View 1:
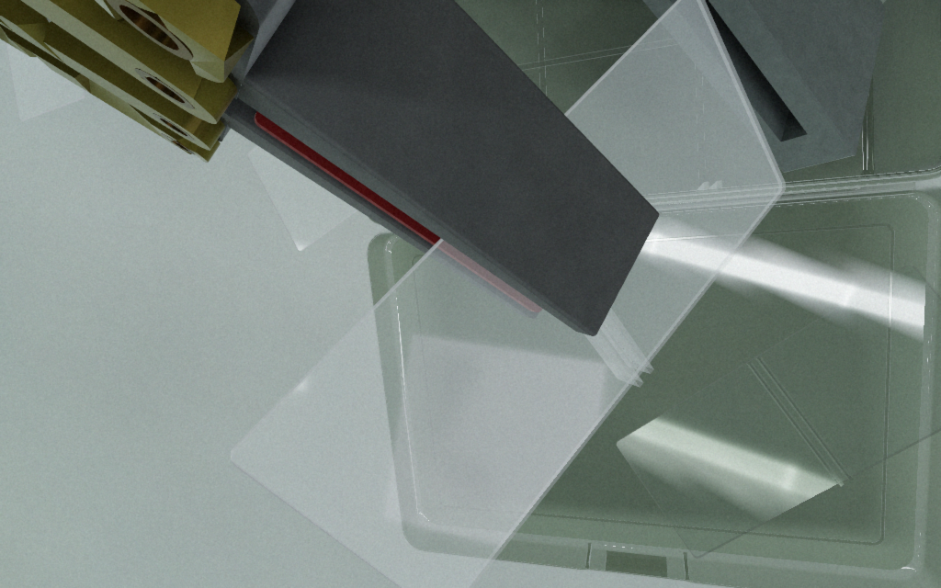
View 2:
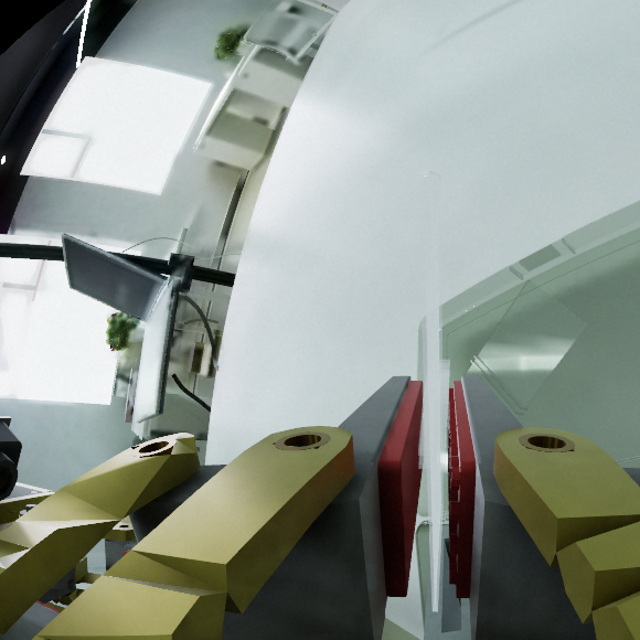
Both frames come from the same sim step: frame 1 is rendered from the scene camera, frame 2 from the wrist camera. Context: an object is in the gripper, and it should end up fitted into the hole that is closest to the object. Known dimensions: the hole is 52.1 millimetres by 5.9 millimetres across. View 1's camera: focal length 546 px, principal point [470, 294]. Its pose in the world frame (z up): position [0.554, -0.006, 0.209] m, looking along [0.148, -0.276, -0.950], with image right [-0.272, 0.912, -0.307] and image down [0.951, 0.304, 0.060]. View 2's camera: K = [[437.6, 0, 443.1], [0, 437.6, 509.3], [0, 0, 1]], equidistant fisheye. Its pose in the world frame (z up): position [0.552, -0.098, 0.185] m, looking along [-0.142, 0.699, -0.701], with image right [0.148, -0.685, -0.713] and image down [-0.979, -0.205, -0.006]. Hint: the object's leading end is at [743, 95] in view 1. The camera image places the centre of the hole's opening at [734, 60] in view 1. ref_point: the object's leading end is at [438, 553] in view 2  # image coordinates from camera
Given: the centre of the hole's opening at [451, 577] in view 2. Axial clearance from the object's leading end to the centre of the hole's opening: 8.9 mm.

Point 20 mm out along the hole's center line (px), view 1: [711, 134]
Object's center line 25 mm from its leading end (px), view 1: [672, 176]
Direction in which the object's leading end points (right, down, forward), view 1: [0.66, -0.71, 0.25]
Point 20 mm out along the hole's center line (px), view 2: [438, 527]
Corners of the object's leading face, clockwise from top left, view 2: [438, 505], [443, 505], [437, 613], [432, 613]
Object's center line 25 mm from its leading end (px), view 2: [437, 496]
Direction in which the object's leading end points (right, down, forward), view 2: [0.00, 0.73, 0.68]
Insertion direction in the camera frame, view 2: [0.21, 0.87, 0.46]
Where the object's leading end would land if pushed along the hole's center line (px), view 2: [443, 574]
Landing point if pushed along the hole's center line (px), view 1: [752, 63]
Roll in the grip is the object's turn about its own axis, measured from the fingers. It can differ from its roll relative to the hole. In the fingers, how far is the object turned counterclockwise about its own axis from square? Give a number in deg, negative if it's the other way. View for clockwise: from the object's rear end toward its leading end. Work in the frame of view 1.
-1
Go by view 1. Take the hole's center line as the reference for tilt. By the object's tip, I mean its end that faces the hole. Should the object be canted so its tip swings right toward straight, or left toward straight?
Left
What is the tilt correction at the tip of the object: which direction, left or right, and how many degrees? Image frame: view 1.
Left, 18°
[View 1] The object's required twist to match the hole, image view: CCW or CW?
CCW
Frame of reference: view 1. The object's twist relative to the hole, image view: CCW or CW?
CW
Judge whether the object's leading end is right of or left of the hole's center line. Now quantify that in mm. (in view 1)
Right, 4 mm
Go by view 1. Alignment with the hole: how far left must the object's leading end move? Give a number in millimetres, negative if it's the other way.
4
